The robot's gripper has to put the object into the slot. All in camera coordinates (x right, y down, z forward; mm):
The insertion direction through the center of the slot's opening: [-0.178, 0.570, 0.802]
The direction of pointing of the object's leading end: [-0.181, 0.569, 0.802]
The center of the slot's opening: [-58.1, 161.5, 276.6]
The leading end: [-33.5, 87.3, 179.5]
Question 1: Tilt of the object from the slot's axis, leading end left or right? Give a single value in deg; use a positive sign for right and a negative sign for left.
0

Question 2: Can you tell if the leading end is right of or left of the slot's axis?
Right

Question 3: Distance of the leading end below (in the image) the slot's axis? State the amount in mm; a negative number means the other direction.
-4.2
